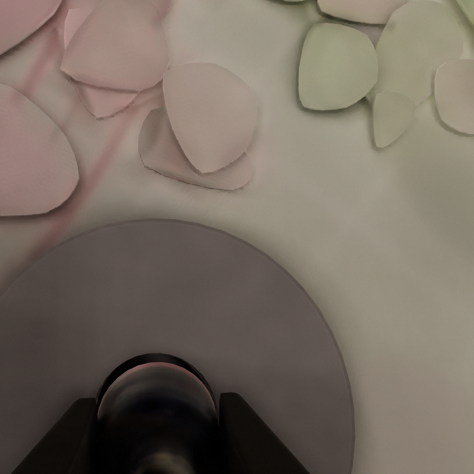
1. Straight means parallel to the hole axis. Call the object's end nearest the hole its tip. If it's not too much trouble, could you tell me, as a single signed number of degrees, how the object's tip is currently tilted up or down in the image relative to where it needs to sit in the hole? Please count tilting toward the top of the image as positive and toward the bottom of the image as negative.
+11°
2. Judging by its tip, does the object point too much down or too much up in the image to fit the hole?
up
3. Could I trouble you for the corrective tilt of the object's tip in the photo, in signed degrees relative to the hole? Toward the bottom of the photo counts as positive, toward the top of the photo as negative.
+11°
